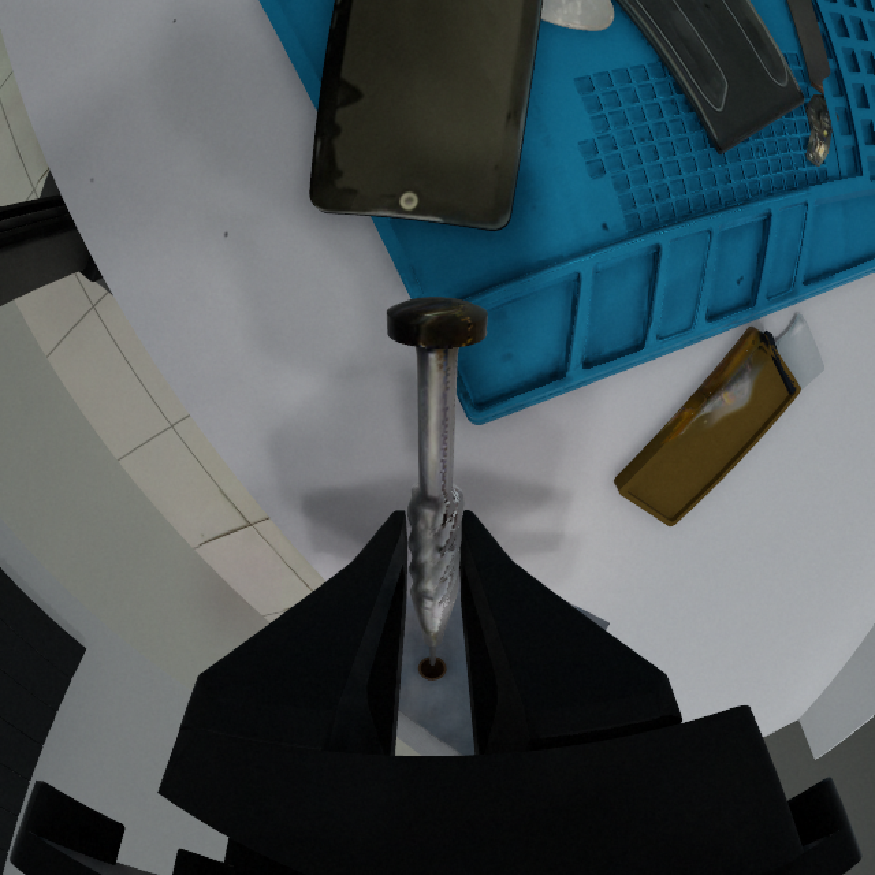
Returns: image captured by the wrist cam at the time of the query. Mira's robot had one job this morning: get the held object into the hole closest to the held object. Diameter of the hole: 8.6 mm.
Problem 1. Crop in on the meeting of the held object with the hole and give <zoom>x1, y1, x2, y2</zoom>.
<zoom>360, 610, 500, 750</zoom>
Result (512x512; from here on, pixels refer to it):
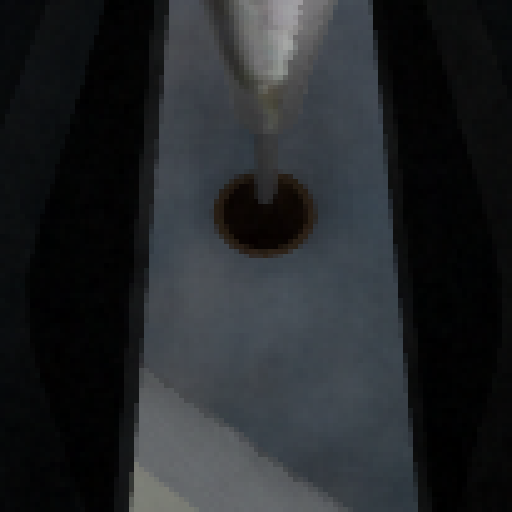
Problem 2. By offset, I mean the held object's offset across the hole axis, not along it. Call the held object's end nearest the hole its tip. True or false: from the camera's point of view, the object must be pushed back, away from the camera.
False
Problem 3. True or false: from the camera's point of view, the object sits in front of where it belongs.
False
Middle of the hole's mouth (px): (264, 213)
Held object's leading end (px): (266, 195)
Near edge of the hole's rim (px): (264, 249)
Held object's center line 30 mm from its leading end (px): (267, 38)
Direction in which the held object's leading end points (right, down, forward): [-0.01, 0.85, 0.53]
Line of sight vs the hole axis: 27°
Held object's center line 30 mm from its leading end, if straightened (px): (266, 38)
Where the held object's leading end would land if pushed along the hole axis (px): (266, 198)
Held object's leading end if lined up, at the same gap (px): (264, 210)
